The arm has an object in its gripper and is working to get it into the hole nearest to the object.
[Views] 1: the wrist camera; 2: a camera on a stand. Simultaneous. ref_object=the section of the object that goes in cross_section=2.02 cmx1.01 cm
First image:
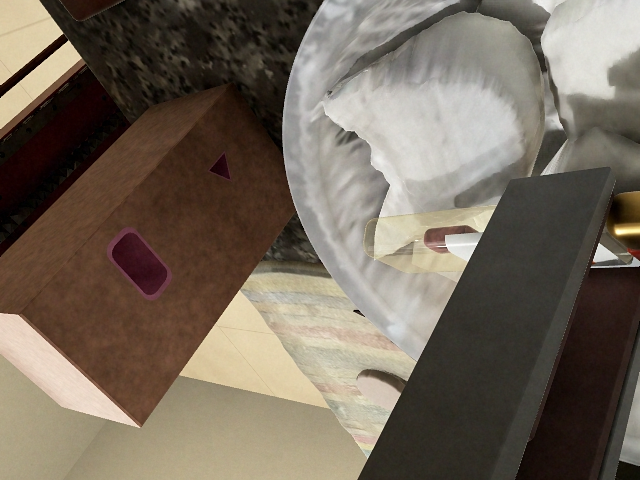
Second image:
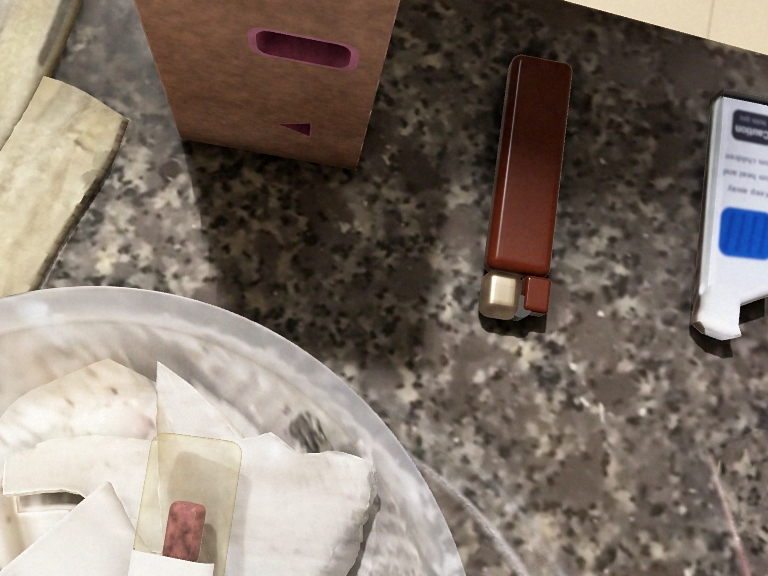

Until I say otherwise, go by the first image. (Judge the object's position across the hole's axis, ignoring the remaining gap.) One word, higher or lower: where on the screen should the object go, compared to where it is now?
lower
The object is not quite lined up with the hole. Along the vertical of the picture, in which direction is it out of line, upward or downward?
Upward
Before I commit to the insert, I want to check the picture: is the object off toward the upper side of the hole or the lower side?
It's off toward the upper side in the picture.
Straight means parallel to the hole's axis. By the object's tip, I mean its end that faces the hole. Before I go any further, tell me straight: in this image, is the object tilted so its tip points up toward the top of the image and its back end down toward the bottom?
No
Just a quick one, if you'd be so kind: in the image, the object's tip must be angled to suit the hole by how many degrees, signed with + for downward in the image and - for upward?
-1.7°
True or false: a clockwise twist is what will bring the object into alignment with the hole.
True
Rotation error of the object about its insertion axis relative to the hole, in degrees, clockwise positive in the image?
-27.6
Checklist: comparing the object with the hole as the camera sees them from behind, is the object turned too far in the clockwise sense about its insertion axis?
No
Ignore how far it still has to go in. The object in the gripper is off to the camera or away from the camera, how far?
Away from the camera, 14.9 mm.
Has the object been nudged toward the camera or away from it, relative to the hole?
Away from it
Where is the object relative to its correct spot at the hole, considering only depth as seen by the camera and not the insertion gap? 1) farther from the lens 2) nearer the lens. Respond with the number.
1
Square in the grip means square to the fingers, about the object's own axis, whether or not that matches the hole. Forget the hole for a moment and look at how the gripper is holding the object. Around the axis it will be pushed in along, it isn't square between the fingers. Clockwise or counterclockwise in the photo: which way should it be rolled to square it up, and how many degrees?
clockwise, 26.7 degrees
